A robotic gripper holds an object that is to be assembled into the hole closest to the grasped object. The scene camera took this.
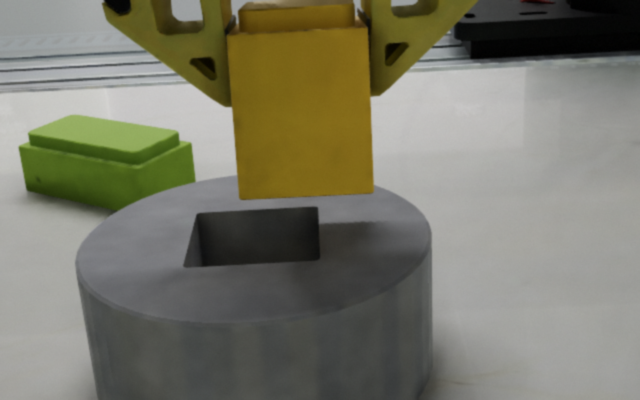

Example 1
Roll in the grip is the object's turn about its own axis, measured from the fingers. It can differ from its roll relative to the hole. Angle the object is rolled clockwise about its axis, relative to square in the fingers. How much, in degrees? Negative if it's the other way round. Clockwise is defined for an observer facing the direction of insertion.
1
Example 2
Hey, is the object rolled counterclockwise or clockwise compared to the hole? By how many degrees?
1° clockwise
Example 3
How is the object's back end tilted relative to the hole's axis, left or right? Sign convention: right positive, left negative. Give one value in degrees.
1
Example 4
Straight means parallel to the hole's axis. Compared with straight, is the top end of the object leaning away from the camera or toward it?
Away
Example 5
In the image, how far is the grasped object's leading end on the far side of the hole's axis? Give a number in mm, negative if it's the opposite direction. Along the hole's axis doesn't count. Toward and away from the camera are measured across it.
-2.9
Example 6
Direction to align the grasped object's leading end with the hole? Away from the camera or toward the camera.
away
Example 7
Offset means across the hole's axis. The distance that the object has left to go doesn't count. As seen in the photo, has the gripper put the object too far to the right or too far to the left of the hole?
It has put it too far to the right.
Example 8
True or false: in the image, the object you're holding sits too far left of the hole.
False
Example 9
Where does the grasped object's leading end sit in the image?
[307, 179]
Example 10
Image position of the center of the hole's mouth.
[254, 235]
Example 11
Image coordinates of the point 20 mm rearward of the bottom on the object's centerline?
[302, 100]
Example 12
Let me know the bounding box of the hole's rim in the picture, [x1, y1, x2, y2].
[182, 206, 320, 267]
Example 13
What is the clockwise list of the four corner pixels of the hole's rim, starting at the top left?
[196, 212], [318, 206], [320, 260], [182, 267]
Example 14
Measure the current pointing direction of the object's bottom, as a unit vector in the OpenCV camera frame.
[0.05, 0.96, 0.27]
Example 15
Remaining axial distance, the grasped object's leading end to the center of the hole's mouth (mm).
15.3 mm
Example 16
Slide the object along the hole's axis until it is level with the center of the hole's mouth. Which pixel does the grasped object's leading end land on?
[311, 235]
